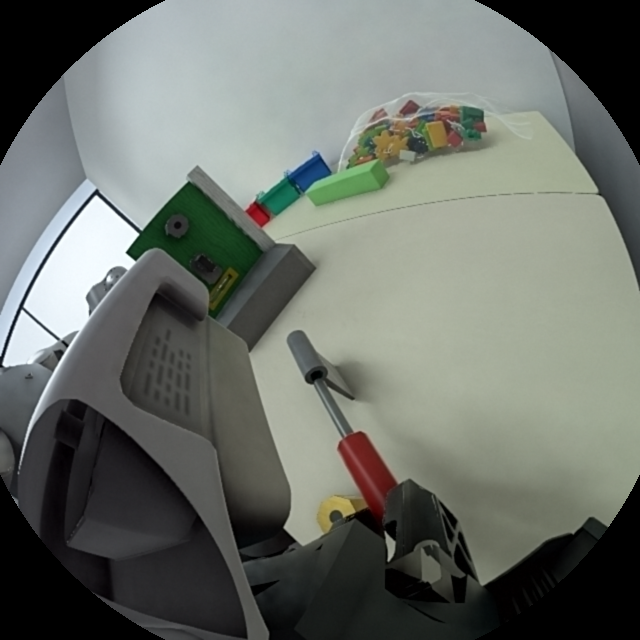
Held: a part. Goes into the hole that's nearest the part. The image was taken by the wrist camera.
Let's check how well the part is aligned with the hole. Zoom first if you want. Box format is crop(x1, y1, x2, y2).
crop(260, 330, 360, 430)
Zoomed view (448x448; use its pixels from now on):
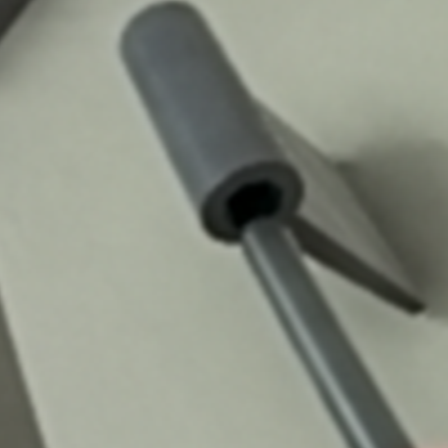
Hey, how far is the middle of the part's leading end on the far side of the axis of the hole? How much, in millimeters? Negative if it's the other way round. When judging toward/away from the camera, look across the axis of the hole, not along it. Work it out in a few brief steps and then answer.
Leading end at [257, 227], hole at [253, 204]
Gap along the axis ≈ 0.3 mm
Pushed straight in, it lands at [256, 225]
Its miss has a component of 20.1 px away from the camera
Scale that way ≈ 4.48 px/mm
Offset = 20.1 / 4.48 = 4.5 mm
Answer: 4.5
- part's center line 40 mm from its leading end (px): [373, 433]
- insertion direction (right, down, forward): [-0.37, -0.48, 0.80]
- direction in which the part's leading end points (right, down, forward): [-0.37, -0.48, 0.80]
